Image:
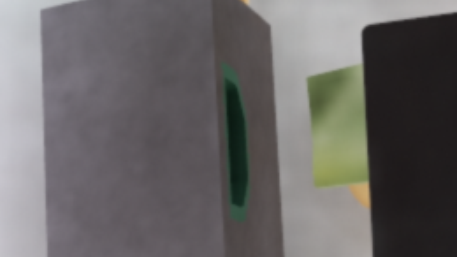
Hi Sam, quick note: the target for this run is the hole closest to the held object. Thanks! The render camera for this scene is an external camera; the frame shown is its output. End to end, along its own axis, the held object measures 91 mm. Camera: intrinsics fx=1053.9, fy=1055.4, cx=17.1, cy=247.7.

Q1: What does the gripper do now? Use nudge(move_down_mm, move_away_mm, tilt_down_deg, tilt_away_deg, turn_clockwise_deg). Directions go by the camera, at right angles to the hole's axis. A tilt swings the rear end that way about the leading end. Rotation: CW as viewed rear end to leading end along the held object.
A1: nudge(-0.1, 0.0, 1, 2, 0)
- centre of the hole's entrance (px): (237, 145)
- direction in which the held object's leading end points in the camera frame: [-0.83, 0.10, 0.55]
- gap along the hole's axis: 12.2 mm
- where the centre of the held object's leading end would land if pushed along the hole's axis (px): (237, 145)
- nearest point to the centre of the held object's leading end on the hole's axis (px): (311, 133)
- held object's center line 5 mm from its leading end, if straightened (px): (343, 130)
